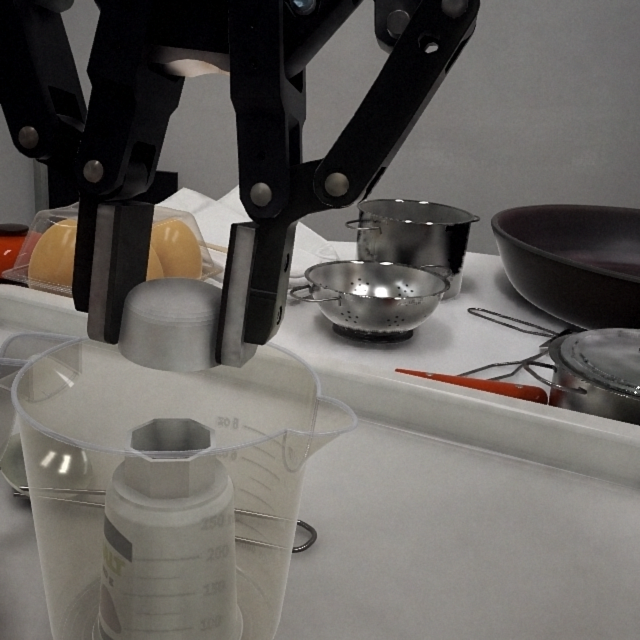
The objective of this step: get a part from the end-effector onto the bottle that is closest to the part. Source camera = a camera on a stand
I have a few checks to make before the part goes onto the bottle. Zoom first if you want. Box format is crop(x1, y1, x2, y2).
crop(60, 230, 370, 540)
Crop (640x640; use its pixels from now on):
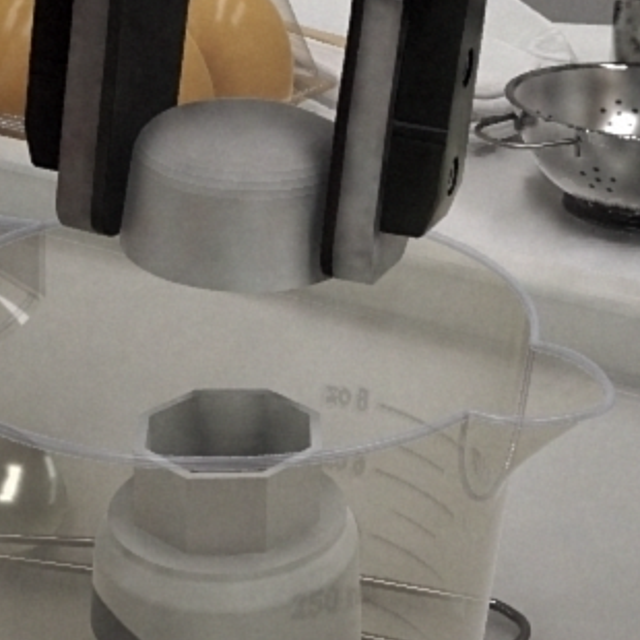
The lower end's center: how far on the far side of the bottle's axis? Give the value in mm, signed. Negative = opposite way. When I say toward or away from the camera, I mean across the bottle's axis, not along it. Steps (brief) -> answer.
Lower end at (243, 238), bottle at (229, 431)
Gap along the axis ≈ 25.3 mm
Pushed straight on, it lands at (240, 406)
Its miss has a component of 24.3 px away from the camera
Scale that way ≈ 3.49 px/mm
Offset = 24.3 / 3.49 = 7.0 mm
So: 7.0
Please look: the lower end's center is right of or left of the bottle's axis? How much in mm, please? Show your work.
Lower end at (243, 238), bottle at (229, 431)
Gap along the axis ≈ 25.3 mm
Pushed straight on, it lands at (240, 406)
Its miss has a component of 10.5 px right
Scale that way ≈ 7.4 px/mm
Offset = 10.5 / 7.4 = 1.4 mm
So: right, 1.4 mm
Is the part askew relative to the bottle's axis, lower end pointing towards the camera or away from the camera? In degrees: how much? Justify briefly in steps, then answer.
If it were straight, the part would be seen about 68° from end-on
It's seen about 65° from end-on
Its back end leans 68 - 65 = 3° towards the camera, so its lower end points away from the camera
So: away, 3 degrees
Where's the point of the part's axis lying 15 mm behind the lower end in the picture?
(247, 134)
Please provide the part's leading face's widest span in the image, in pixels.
244 px
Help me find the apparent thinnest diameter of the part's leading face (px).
100 px
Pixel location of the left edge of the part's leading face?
(119, 235)
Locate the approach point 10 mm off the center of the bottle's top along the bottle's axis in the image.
(230, 364)
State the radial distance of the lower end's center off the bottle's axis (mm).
7.1 mm
